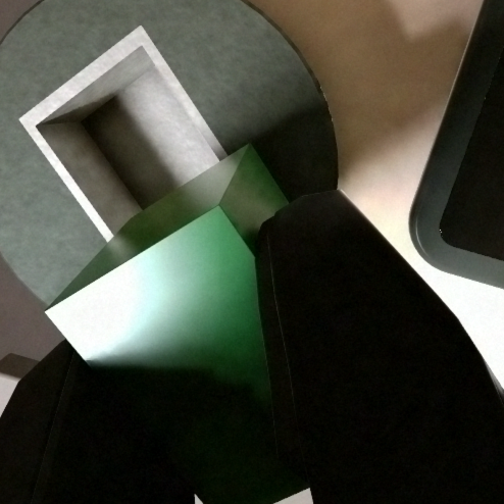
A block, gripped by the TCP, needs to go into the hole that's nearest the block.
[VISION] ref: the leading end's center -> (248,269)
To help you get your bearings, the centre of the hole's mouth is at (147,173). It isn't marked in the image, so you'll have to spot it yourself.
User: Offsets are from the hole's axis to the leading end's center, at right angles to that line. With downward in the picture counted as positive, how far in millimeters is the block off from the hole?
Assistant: +15.7 mm
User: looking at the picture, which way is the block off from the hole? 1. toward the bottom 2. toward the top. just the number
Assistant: 1
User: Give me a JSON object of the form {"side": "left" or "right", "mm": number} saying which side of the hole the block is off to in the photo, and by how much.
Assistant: {"side": "right", "mm": 21.8}
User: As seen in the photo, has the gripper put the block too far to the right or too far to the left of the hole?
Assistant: It has put it too far to the right.
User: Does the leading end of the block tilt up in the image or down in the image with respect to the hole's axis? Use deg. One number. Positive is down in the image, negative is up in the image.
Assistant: -6
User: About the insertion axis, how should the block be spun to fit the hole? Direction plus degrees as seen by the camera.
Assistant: CCW 2°
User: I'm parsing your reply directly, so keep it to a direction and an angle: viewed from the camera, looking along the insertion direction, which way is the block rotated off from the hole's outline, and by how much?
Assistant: clockwise 2°
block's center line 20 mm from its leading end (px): (236,321)
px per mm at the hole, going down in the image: 5.0
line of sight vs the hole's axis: 19 deg
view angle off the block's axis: 24 deg
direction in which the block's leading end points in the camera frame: [0.07, -0.36, 0.93]
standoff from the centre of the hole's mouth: 11.7 mm
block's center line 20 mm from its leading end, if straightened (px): (231,307)
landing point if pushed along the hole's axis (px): (256,252)
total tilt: 7 deg
